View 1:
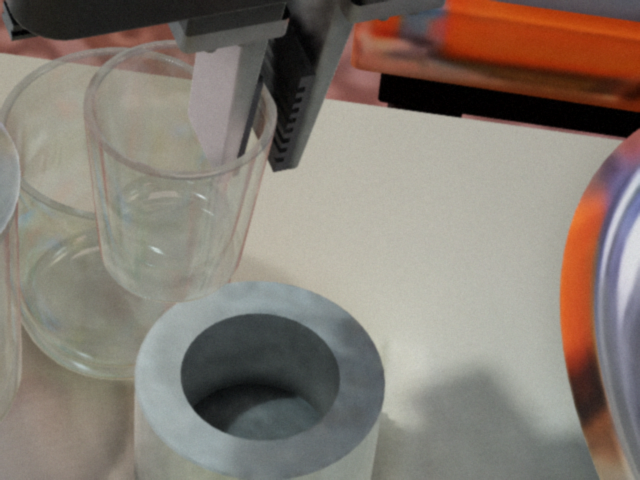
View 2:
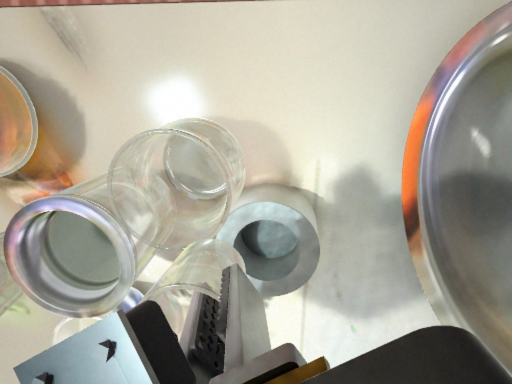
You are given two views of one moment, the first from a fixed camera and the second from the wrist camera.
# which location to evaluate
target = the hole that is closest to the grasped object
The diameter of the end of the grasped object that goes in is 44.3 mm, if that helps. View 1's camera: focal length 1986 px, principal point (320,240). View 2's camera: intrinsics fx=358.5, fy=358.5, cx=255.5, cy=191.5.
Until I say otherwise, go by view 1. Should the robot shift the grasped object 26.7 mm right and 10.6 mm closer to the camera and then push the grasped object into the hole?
Yes. It's already straight, so go ahead.
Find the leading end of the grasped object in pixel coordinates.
(170,250)
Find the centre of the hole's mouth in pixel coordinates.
(260,375)
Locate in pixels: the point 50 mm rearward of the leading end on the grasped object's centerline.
(179,122)
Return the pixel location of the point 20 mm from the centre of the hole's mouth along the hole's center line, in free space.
(264,331)
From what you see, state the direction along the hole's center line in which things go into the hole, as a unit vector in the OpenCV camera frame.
[-0.07, 0.66, 0.75]
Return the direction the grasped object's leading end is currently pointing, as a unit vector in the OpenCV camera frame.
[-0.10, 0.65, 0.75]
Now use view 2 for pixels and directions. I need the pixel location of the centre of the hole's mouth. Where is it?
(266,251)
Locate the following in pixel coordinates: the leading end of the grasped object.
(212,268)
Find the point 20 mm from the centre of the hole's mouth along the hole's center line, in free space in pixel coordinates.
(263,265)
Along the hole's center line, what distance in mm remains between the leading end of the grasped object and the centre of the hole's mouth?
39.2 mm
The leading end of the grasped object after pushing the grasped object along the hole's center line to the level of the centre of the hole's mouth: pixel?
(225,239)
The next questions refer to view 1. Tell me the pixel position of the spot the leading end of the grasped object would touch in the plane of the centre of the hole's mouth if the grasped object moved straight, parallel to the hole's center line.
(168,340)
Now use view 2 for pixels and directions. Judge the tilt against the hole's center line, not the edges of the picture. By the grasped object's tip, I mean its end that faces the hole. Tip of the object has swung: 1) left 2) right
1
